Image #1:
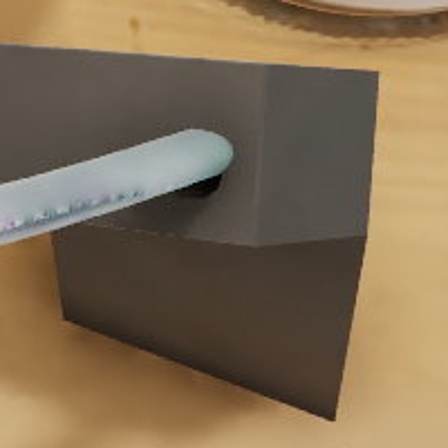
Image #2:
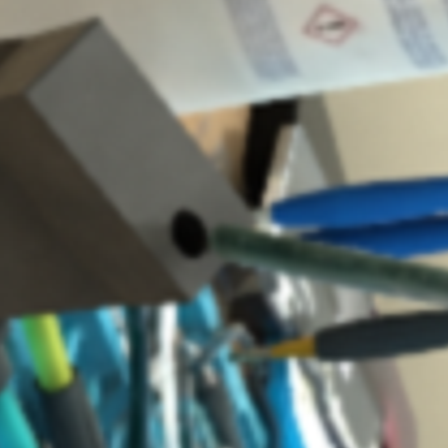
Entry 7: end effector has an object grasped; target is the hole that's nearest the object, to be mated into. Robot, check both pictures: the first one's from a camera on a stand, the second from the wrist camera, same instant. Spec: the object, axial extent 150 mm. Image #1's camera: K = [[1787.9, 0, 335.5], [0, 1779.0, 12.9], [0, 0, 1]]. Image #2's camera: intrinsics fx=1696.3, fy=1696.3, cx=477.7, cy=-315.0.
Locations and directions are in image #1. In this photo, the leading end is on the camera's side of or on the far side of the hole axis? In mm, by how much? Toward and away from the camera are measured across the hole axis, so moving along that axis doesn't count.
camera's side, 4.1 mm

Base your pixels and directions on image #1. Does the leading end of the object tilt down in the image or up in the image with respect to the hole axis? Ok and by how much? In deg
up, 9°

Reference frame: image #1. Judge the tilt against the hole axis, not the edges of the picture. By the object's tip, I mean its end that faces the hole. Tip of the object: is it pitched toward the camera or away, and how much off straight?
Away, 4°

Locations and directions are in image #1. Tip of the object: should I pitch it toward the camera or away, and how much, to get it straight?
Toward, 4°

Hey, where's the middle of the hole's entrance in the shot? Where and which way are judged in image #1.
[187, 169]

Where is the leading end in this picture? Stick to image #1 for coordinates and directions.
[213, 148]

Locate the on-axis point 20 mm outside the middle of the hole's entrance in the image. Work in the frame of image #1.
[60, 172]

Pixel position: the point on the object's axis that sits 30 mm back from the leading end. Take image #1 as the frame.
[35, 206]

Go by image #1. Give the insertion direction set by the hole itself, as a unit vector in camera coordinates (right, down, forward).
[0.49, 0.06, 0.87]

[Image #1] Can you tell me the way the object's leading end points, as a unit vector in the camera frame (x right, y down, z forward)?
[0.42, -0.09, 0.91]

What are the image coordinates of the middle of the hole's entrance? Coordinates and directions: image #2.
[189, 233]

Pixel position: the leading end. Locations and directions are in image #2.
[217, 240]

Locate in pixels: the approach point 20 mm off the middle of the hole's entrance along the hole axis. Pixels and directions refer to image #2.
[259, 226]

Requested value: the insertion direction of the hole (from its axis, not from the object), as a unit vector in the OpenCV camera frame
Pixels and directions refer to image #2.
[-0.65, 0.28, 0.71]

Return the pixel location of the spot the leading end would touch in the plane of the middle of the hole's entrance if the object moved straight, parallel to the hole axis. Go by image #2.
[212, 240]

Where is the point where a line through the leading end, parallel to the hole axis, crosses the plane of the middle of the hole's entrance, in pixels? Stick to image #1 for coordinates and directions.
[222, 148]

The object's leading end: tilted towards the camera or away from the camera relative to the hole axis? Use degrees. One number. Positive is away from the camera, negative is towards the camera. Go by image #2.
3

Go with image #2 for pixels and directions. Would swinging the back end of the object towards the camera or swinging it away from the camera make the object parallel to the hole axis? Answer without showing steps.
away
